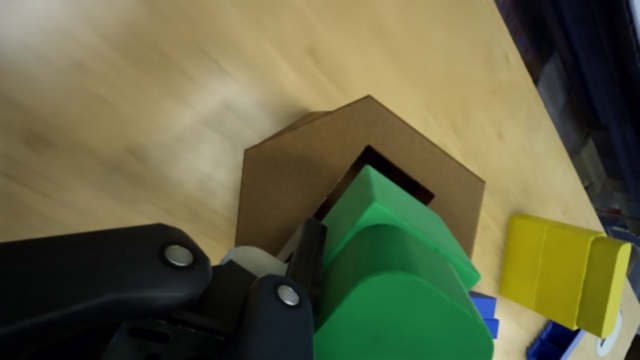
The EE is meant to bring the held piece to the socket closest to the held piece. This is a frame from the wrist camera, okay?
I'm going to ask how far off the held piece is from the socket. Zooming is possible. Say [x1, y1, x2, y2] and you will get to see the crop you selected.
[170, 40, 490, 360]
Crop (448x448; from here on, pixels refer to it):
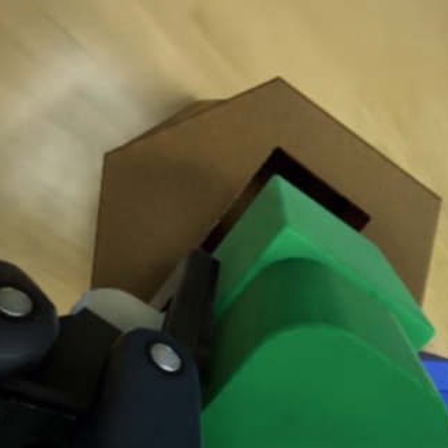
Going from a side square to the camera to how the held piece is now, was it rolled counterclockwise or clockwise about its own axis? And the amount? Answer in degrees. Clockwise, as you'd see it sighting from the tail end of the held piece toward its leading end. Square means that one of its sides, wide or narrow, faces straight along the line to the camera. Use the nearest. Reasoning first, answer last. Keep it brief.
Across its leading end, its midline runs from (199, 270) to (297, 337)
Square to the camera, that would run from (189, 301) to (310, 307)
So it's rolled about 35° clockwise
Answer: 35 degrees clockwise
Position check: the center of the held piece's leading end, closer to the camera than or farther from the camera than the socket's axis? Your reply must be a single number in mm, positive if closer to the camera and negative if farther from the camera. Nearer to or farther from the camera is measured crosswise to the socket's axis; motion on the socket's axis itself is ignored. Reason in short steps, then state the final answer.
Leading end at (249, 304), socket at (252, 270)
Gap along the axis ≈ 12.7 mm
Pushed straight in, it lands at (251, 289)
Its miss has a component of 19.3 px farther from the camera
Scale that way ≈ 3.43 px/mm
Offset = 19.3 / 3.43 = 5.6 mm
Answer: -5.6
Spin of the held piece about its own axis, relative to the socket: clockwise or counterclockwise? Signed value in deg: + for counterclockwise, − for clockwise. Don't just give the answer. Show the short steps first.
Across its leading end, its midline runs from (199, 270) to (297, 337)
Matched to the socket, that would run from (200, 269) to (296, 338)
So it's rolled about 1° counterclockwise
Answer: 1
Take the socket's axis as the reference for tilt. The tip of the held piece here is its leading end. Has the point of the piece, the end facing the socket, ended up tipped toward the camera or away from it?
Toward the camera
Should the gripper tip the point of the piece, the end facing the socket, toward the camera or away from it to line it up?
Away from it
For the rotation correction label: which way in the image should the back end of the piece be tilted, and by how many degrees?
Left, 4°
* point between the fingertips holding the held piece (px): (247, 337)
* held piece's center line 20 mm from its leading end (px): (247, 349)
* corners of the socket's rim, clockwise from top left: (277, 144), (372, 217), (228, 388), (142, 318)
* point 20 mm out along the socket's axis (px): (248, 291)
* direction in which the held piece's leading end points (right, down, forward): [0.10, -0.26, 0.96]
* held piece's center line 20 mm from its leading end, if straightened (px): (244, 334)
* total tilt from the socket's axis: 10 degrees
